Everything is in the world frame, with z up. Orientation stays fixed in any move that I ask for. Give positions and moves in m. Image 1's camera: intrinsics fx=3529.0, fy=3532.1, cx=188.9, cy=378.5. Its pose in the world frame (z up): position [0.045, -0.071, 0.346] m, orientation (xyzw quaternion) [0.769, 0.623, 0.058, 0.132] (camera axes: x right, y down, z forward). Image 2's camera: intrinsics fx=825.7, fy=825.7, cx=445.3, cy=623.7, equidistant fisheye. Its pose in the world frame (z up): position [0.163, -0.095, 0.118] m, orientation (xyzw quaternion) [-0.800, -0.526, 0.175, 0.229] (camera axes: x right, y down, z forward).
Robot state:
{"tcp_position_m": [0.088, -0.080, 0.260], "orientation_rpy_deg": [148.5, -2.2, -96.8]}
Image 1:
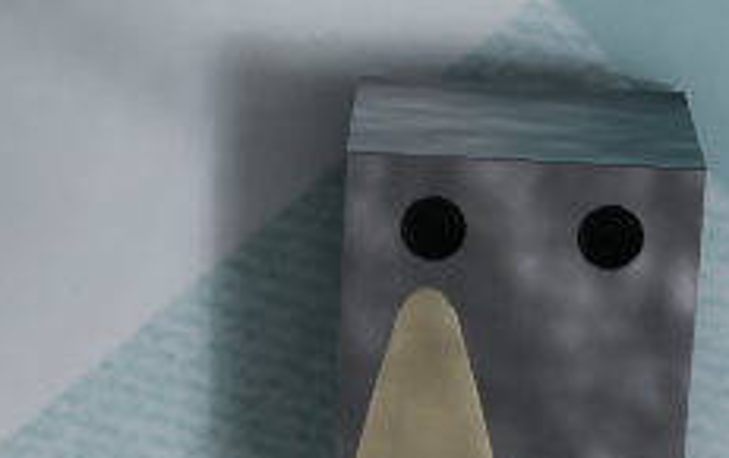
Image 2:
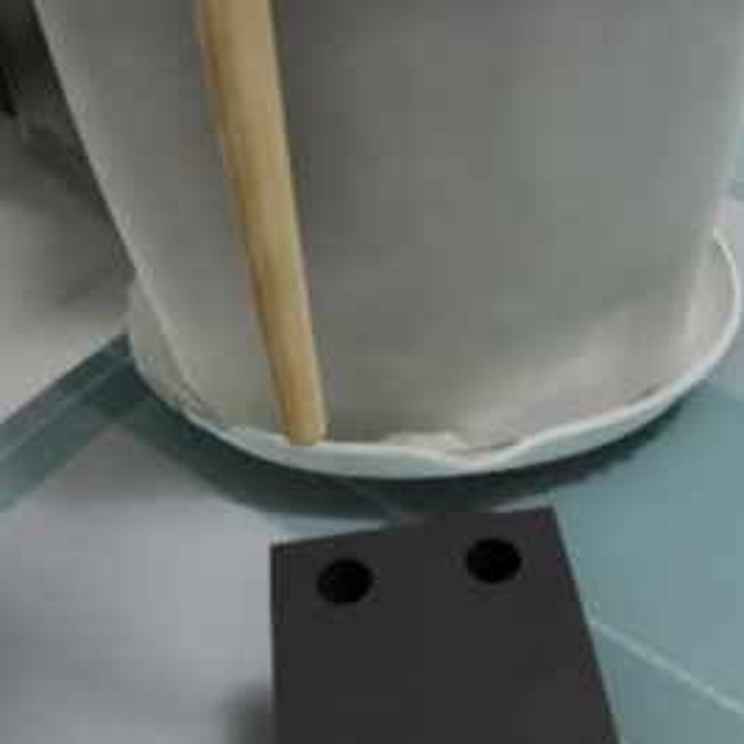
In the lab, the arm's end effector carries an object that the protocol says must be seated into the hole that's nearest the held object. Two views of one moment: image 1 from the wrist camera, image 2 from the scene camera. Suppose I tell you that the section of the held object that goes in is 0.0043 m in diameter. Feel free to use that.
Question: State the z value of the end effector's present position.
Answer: 0.260
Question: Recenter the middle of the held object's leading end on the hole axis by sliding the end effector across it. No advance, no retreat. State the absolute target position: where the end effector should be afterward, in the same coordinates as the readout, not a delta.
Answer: [0.087, -0.079, 0.260]
